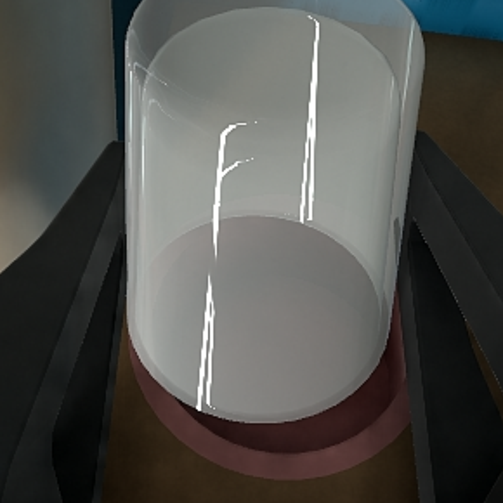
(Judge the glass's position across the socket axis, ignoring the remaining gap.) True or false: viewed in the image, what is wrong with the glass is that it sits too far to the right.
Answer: False

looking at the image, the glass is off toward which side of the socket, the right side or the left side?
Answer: the left side

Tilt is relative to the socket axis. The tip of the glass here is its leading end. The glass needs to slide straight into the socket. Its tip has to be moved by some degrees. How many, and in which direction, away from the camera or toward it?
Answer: 11 degrees, away from the camera.

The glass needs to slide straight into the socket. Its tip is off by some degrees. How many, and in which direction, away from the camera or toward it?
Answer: 11 degrees, toward the camera.

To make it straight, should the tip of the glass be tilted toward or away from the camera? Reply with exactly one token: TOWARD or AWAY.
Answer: AWAY
